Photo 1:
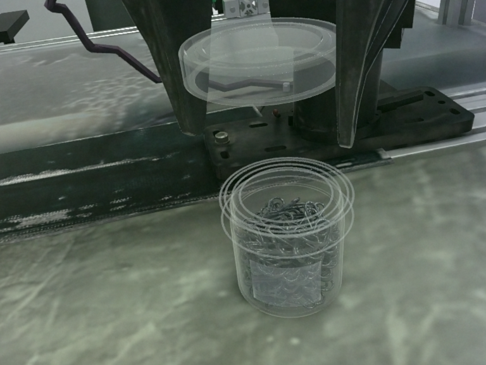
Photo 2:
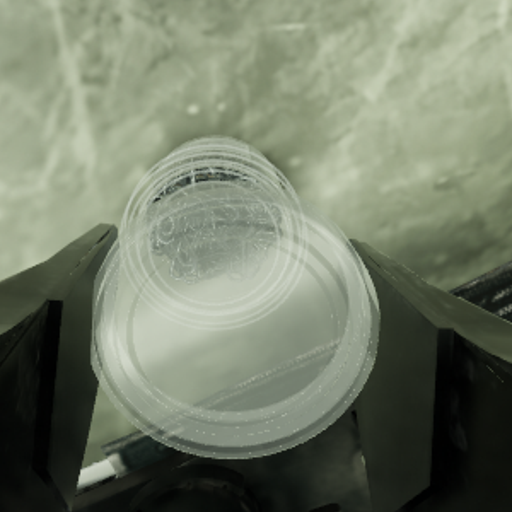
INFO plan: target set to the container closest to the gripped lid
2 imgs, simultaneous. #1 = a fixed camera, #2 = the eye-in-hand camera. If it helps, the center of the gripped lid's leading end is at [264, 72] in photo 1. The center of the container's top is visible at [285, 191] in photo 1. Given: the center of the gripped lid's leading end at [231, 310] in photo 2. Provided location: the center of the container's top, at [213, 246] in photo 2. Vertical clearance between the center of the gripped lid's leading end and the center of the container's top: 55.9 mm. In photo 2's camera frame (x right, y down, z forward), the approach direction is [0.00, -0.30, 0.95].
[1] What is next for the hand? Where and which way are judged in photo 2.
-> Shift the gripped lid 0.47 cm left and 0.53 cm away from the camera. Then push it straight on.
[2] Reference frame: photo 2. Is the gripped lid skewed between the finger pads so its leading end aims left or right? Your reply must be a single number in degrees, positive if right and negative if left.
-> 0
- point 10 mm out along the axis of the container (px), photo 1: [284, 172]
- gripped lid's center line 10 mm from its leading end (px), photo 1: [262, 45]
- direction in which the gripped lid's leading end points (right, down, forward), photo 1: [0.10, 0.82, 0.56]
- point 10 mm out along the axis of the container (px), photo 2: [213, 257]
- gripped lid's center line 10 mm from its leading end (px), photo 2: [232, 332]
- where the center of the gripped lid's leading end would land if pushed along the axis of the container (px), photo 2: [228, 229]
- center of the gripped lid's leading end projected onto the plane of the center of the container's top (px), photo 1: [272, 197]
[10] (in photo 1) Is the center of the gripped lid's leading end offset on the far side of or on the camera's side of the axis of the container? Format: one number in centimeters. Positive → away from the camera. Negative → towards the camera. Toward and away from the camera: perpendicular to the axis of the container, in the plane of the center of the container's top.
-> -0.41
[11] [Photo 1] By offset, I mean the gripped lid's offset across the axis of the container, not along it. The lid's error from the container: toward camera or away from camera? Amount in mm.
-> Toward camera, 4.1 mm.
